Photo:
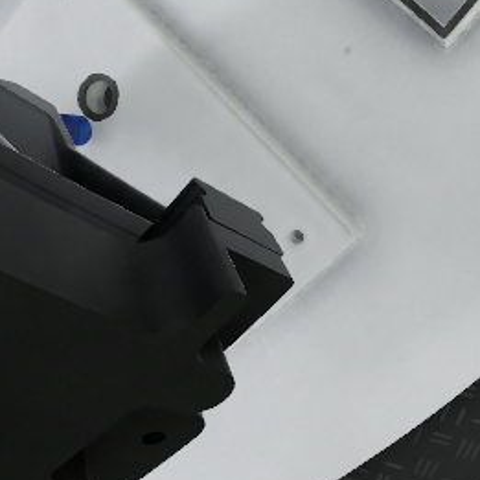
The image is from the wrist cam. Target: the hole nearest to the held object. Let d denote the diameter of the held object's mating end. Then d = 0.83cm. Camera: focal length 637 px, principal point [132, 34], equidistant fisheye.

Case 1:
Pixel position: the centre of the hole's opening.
[97, 97]

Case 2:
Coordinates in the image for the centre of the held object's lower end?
[78, 130]

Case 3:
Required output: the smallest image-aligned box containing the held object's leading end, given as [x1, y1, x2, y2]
[65, 115, 92, 146]

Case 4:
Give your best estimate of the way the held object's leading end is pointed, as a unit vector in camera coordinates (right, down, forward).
[0.47, 0.15, 0.87]

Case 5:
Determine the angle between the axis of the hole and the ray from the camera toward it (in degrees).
32.5°

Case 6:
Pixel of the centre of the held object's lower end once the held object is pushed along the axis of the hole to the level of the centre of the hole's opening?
[85, 130]

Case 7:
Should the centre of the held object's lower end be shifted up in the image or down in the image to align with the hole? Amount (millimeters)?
up, 8.8 mm

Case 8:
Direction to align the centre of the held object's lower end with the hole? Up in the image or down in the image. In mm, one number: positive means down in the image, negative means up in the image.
-8.8

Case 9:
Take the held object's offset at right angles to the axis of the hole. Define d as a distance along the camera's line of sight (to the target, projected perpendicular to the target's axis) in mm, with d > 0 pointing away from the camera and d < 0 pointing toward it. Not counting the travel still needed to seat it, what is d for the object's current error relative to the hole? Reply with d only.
4.1

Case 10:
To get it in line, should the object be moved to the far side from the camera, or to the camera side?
To the camera side, 4.1 mm.

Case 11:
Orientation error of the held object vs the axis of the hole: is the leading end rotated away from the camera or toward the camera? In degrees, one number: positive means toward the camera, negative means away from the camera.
-1.1
